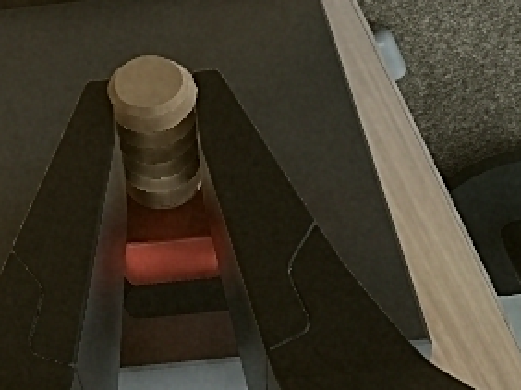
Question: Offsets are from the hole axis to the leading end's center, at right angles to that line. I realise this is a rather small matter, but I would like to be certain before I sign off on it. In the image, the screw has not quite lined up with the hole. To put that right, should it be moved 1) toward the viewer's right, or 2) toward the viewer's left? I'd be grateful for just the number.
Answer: 1

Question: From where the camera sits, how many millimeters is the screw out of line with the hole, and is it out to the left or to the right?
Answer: 1 mm, to the left

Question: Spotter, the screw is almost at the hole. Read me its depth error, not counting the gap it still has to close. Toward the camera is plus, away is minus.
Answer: -3 mm

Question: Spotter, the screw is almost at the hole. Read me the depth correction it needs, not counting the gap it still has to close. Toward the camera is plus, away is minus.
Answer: +3 mm

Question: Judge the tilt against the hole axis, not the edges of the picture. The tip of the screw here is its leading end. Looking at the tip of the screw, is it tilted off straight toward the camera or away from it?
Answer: Away
